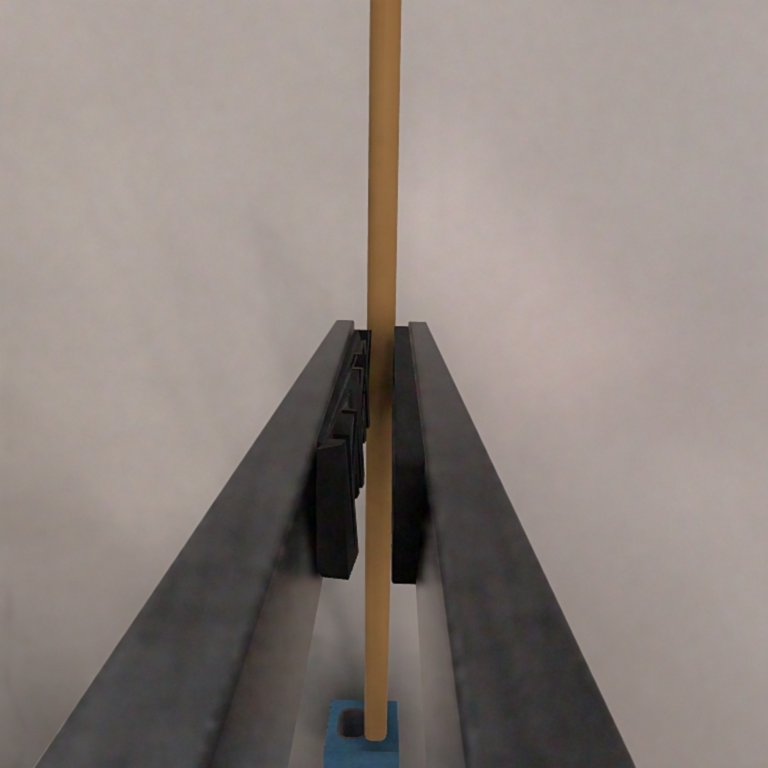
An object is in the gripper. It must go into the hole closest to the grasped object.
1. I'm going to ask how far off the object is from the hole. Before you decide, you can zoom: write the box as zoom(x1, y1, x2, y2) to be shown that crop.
zoom(310, 628, 450, 768)
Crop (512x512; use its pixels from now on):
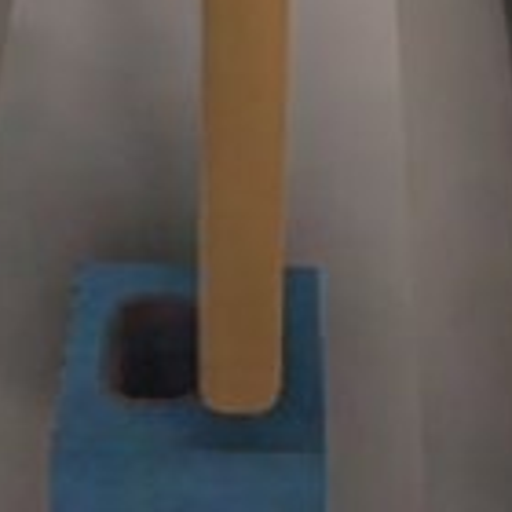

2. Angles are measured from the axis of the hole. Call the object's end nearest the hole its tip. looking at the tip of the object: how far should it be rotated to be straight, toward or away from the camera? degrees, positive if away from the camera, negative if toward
-9°

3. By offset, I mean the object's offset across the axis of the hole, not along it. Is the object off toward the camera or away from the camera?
toward the camera
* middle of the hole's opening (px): (157,348)
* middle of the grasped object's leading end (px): (240,373)
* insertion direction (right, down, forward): [-0.01, 0.99, 0.14]
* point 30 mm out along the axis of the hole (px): (156,52)
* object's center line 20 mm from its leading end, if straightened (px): (241,170)
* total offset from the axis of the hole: 9 mm
